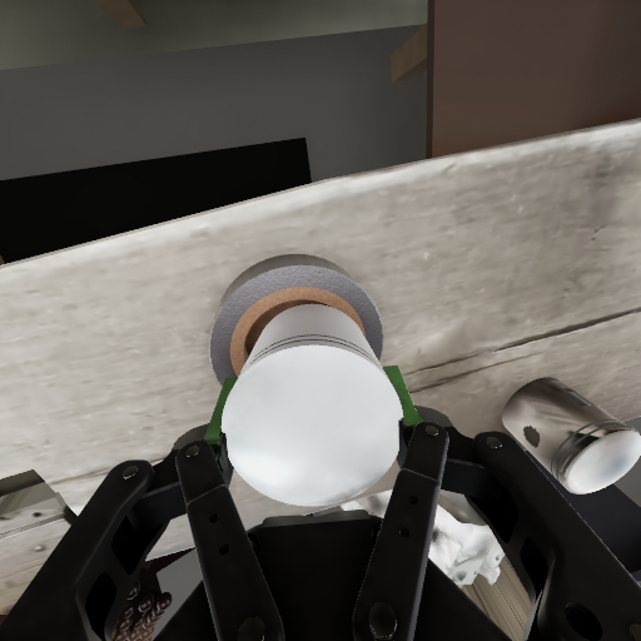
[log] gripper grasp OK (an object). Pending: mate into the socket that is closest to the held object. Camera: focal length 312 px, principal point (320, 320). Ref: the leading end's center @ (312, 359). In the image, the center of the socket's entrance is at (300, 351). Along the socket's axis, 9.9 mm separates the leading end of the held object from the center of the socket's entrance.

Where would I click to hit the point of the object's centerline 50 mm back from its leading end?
(313, 400)

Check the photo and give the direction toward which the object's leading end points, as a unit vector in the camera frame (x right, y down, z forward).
[-0.03, -0.25, 0.97]

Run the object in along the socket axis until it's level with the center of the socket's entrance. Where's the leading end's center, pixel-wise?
(309, 351)

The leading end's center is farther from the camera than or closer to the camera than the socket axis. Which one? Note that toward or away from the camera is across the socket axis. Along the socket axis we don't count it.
farther

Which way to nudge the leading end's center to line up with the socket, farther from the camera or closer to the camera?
closer

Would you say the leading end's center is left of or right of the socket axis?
right

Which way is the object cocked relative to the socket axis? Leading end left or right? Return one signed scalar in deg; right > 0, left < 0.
6

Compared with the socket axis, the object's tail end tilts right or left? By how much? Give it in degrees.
left, 6°

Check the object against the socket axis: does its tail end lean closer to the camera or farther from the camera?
closer
